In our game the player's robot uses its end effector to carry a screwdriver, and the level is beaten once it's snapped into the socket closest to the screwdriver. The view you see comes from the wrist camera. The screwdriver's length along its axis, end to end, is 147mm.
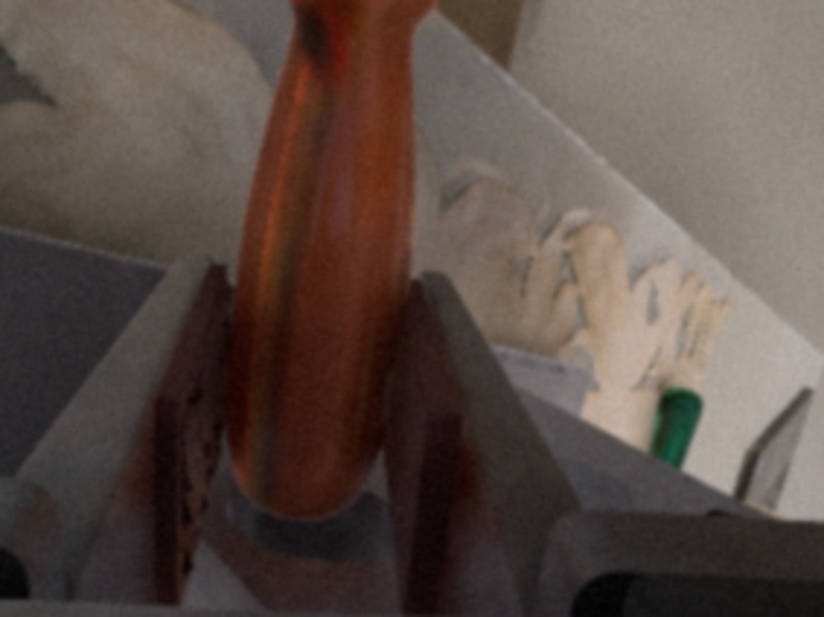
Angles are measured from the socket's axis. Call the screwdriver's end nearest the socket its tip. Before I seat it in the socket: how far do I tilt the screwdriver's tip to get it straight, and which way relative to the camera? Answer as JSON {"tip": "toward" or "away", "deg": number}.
{"tip": "toward", "deg": 2}
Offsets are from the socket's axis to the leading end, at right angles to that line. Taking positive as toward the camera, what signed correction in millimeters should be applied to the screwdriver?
-1.8 mm
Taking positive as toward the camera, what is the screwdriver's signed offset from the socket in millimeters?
+1.8 mm
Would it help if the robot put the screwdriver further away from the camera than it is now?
Yes
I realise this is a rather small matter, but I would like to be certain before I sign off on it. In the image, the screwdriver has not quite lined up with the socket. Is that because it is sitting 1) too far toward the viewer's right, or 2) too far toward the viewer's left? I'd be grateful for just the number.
2
